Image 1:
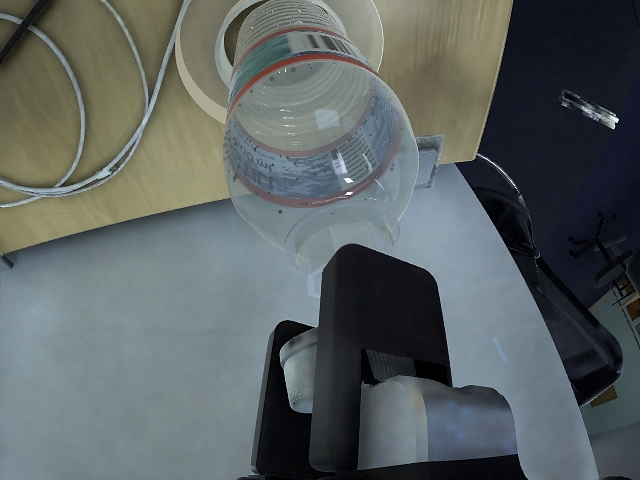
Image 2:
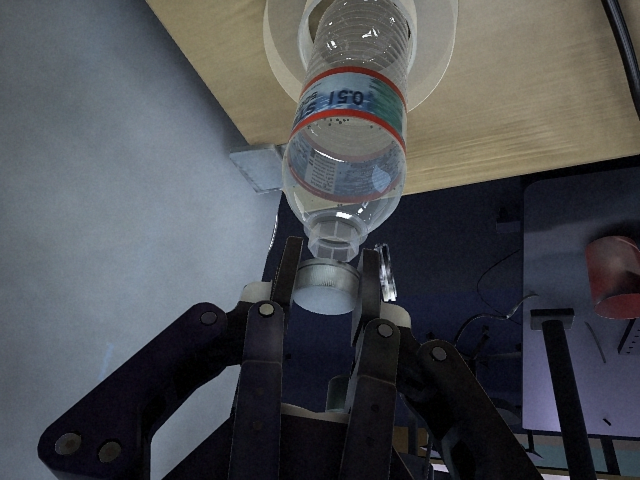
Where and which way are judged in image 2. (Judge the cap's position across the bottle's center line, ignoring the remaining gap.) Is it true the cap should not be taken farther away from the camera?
No
